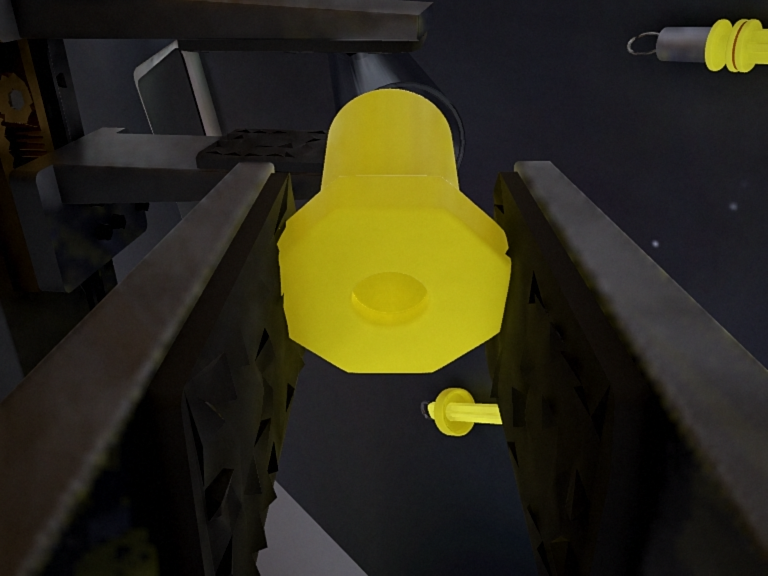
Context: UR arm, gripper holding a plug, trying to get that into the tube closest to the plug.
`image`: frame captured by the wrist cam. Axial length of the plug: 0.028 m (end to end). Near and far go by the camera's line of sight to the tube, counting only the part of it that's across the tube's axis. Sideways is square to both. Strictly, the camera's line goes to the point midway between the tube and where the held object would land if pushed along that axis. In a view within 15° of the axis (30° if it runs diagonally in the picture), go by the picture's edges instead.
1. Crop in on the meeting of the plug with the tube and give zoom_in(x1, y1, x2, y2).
zoom_in(170, 0, 630, 460)
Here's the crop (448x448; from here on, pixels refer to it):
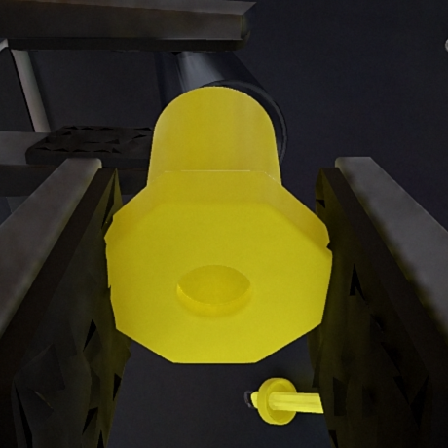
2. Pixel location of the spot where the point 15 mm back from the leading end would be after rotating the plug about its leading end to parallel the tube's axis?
(227, 176)
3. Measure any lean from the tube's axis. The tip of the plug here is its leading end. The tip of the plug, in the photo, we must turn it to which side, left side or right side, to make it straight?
left
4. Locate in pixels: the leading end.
(214, 140)
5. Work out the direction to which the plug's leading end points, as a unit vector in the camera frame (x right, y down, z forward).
[0.01, -0.70, 0.71]
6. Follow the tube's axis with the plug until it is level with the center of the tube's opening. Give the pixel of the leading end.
(205, 117)
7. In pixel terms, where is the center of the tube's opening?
(227, 143)
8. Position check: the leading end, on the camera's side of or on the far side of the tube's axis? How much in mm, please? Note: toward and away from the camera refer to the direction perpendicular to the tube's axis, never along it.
5.1 mm to the camera's side
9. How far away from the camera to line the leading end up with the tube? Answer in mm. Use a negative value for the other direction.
5.1
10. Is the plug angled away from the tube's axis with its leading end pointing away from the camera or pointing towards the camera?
Towards
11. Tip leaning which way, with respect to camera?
Toward the camera.
